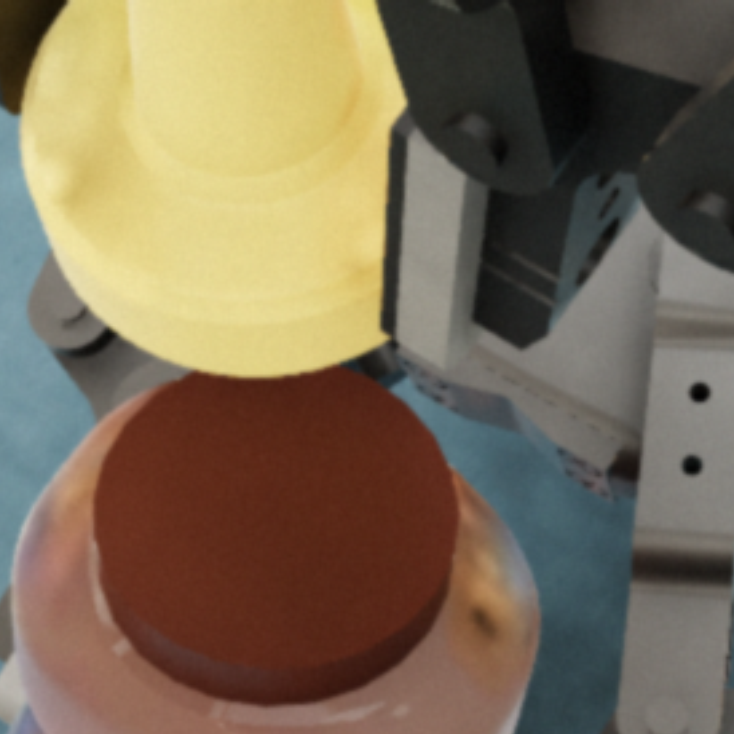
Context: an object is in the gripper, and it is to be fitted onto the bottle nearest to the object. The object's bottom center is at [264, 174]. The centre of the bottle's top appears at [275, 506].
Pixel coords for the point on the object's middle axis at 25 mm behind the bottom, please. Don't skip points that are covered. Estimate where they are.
[247, 26]

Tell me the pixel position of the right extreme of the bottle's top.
[460, 514]

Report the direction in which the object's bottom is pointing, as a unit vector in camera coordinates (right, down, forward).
[0.13, 0.31, 0.94]

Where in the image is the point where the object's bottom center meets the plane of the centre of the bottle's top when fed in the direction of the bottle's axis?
[257, 347]

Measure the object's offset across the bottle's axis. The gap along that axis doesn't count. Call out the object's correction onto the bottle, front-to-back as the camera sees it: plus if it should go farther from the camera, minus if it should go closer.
-19 mm

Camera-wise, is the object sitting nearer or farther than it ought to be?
farther

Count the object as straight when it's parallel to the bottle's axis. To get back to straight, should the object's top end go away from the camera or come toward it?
Away

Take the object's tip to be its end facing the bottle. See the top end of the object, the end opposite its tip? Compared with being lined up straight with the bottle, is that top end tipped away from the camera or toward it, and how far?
Toward the camera, 9.2 degrees.

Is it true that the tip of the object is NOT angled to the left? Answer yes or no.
yes

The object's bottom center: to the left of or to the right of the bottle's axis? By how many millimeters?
Left, 3 mm

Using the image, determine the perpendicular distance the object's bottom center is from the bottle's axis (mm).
19 mm
